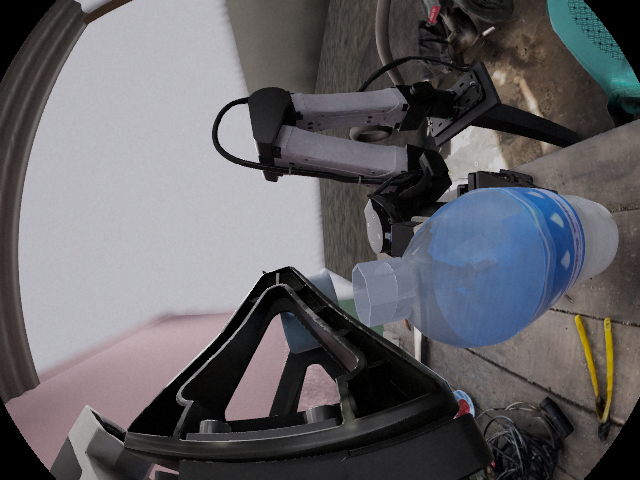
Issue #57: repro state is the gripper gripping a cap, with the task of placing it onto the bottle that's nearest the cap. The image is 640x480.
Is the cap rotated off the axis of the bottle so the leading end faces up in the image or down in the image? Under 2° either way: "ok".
Up

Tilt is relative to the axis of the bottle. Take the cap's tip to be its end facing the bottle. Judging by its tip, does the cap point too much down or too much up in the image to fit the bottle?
up

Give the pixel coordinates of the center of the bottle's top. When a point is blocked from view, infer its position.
(360, 296)

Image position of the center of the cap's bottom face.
(333, 305)

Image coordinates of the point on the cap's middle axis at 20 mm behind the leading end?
(287, 316)

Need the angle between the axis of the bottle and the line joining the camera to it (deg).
76°

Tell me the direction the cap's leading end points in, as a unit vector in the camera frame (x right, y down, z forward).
[0.97, -0.20, 0.12]

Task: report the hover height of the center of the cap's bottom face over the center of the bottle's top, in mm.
11 mm

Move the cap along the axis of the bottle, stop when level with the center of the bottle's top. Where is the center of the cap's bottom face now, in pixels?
(359, 301)

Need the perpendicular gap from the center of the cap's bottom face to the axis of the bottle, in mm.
3 mm
